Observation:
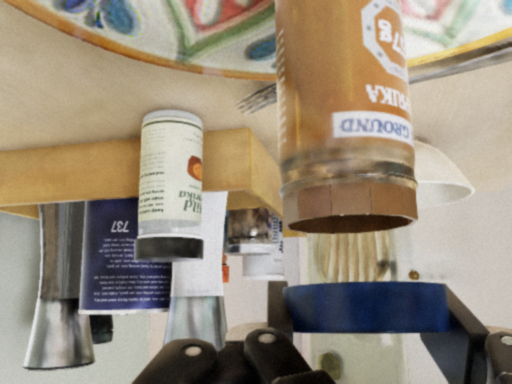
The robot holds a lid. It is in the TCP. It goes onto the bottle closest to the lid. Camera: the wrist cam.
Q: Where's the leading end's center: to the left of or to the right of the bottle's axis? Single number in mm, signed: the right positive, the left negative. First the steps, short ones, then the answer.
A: Leading end at (361, 287), bottle at (348, 226)
Gap along the axis ≈ 20.5 mm
Pushed straight on, it lands at (357, 224)
Its miss has a component of 9.4 px to the right
Scale that way ≈ 3.05 px/mm
Offset = 9.4 / 3.05 = 3.1 mm
Answer: 3.1
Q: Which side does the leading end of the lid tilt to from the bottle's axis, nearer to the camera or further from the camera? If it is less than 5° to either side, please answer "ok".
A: ok
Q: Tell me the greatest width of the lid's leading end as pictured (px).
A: 164
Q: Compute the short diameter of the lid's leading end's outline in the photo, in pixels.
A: 10
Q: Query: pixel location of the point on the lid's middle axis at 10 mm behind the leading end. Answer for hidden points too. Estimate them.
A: (363, 319)
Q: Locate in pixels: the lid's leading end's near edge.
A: (362, 281)
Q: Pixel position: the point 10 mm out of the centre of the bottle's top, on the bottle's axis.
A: (350, 255)
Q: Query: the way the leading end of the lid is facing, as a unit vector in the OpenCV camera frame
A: [-0.01, -0.96, 0.26]
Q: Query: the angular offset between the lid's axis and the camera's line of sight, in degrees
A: 86
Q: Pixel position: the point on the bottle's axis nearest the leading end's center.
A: (352, 287)
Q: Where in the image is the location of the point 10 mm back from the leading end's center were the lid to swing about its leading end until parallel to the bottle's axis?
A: (363, 319)
